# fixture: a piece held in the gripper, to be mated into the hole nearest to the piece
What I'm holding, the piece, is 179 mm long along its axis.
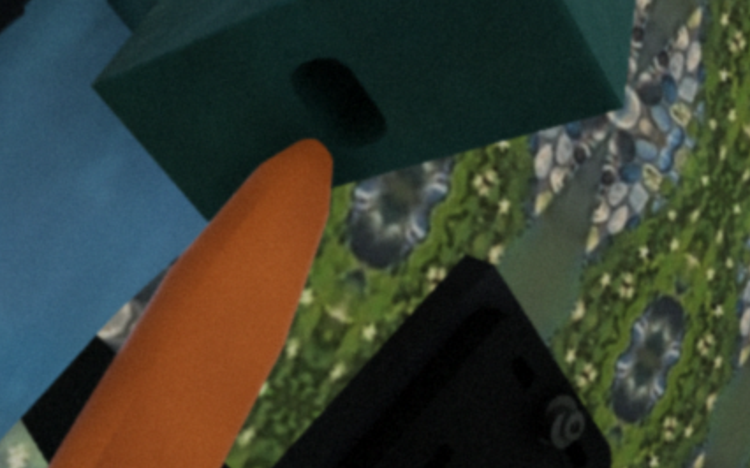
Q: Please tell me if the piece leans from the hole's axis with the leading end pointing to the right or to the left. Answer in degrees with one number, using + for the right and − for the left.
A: 3
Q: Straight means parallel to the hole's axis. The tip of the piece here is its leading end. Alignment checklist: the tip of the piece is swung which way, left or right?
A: right
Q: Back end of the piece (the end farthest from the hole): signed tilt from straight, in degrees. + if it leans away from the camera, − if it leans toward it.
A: 5°
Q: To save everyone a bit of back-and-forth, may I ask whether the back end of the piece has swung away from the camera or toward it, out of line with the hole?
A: Away
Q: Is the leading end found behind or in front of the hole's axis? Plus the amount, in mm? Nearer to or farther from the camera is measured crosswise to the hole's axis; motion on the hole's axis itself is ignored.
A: behind, 5 mm
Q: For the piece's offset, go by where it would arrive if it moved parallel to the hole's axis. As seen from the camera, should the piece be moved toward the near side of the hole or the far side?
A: near
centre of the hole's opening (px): (338, 104)
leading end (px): (314, 153)
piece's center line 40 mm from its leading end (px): (179, 390)
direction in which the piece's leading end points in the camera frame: [0.39, -0.64, 0.66]
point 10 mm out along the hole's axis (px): (317, 149)
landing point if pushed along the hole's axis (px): (327, 125)
